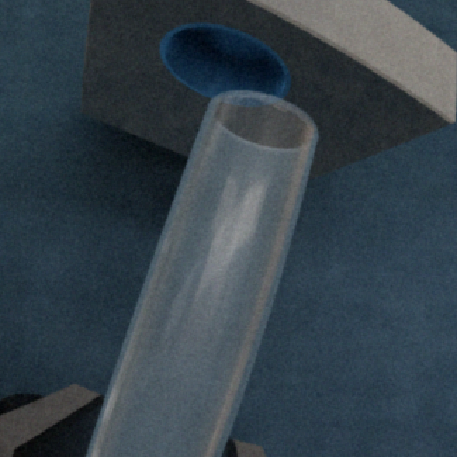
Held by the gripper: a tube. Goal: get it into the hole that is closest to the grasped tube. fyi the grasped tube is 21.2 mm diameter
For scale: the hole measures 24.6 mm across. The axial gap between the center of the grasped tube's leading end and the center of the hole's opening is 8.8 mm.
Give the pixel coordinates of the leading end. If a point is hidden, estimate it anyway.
(263, 122)
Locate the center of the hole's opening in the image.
(223, 69)
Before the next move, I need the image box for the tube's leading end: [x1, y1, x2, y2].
[208, 88, 319, 149]
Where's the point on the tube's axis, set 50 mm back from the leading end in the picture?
(174, 394)
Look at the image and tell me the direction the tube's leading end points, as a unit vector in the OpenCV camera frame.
[0.31, -0.91, 0.28]
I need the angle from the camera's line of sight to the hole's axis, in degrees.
58°
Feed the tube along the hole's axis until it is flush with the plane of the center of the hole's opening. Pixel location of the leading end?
(274, 83)
